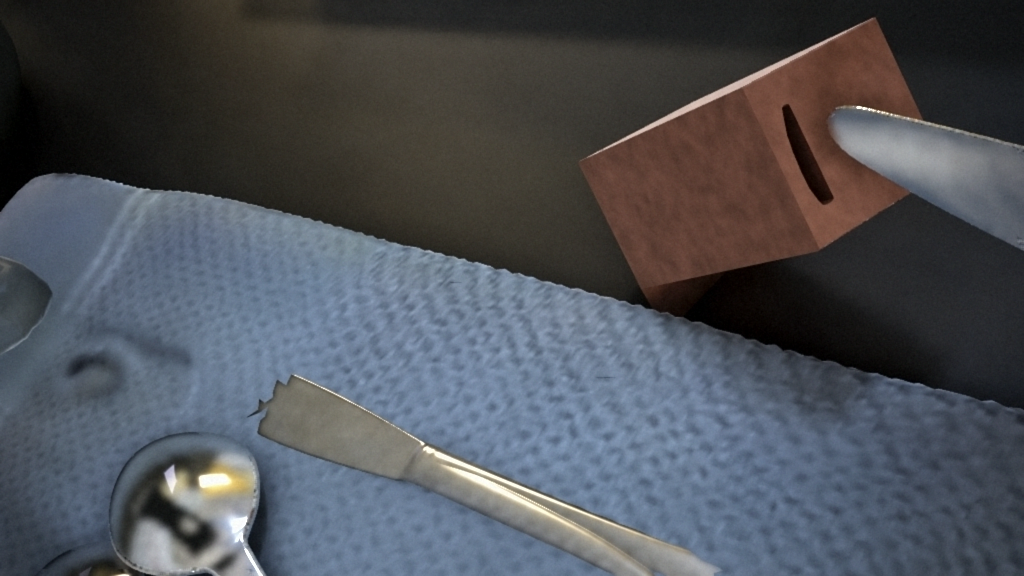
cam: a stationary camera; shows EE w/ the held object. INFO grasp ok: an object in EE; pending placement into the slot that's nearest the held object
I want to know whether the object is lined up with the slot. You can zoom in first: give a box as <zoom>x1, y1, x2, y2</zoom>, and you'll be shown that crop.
<zoom>594, 0, 1024, 430</zoom>
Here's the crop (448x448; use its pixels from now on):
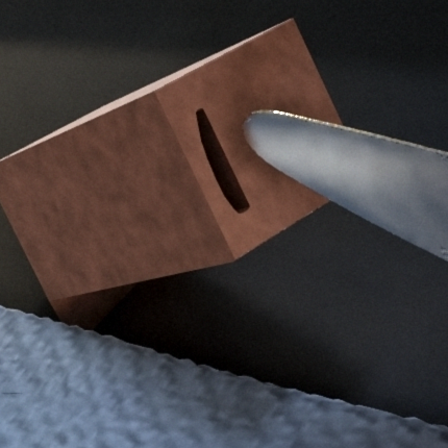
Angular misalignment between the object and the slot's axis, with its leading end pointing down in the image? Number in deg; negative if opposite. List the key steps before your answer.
Leading end at (243, 126)
30 mm back along its center line: (394, 189)
If it were straight, that would be at (385, 73)
The difference has a component of 113.4 px down in the image
At about 7.27 px/mm, that's 113.4 / 7.27 = 15.6 mm
Its rear end leans asin(15.6 / 30) = 31° that way, so its leading end points up in the image
So: -31
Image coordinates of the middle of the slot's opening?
(218, 162)
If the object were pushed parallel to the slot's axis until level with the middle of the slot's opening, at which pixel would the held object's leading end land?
(213, 136)
